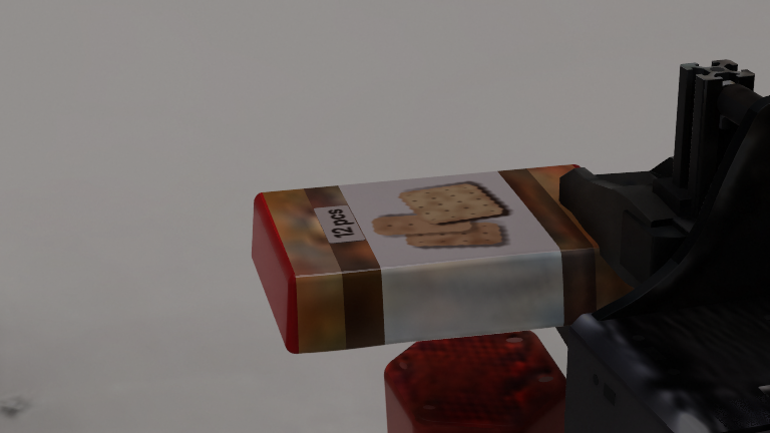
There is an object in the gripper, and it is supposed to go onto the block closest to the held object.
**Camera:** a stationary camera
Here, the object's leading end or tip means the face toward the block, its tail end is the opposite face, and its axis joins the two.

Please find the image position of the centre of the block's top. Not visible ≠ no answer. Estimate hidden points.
(475, 371)

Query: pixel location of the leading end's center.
(444, 289)

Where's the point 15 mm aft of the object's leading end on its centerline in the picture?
(445, 223)

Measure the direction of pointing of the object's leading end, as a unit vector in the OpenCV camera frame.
[0.00, 0.93, 0.37]

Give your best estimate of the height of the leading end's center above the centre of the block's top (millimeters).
35 mm

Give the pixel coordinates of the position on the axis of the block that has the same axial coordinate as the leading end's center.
(471, 244)

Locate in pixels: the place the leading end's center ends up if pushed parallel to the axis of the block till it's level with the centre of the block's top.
(449, 419)

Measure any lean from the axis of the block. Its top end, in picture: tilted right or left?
right

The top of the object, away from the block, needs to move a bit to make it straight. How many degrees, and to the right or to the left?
2.6° to the left

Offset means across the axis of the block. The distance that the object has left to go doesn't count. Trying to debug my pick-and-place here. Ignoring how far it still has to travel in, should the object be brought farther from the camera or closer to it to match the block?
Farther

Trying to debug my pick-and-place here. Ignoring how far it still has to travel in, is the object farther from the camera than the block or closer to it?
Closer

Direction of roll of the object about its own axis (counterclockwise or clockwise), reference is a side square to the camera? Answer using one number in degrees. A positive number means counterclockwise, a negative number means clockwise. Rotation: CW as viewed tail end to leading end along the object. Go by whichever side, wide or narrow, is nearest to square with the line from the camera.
+15.9

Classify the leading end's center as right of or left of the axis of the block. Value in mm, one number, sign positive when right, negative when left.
-6

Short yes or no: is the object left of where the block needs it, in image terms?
Yes

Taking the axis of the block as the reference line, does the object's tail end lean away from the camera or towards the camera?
away

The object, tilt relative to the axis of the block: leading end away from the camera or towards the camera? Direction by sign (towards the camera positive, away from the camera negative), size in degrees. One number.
+10.5
